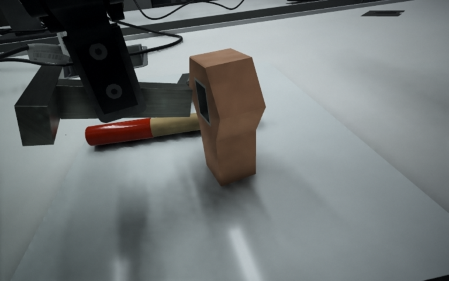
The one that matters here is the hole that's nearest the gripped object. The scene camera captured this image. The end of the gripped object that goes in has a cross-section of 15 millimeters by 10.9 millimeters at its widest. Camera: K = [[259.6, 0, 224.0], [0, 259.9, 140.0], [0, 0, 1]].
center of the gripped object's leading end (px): (188, 100)
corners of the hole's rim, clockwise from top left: (195, 80), (204, 88), (209, 123), (200, 112)
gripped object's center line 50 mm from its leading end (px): (83, 99)
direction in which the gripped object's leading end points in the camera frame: [0.90, -0.06, 0.43]
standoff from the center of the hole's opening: 5.1 mm
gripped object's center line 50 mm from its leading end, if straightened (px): (90, 125)
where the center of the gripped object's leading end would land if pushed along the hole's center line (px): (197, 98)
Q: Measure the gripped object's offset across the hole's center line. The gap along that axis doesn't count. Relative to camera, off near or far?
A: Far
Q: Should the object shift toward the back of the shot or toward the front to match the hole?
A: Toward the front
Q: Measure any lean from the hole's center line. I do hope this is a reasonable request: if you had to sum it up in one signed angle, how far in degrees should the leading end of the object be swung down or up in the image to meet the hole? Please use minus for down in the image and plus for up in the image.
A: +14°
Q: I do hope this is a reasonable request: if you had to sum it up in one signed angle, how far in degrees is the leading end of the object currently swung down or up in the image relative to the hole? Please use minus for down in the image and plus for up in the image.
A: -14°
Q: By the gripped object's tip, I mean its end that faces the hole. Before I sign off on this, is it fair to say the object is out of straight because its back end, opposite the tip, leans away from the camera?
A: No
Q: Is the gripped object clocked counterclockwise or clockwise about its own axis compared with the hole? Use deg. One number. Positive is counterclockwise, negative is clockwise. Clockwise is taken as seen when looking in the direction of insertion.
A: 0
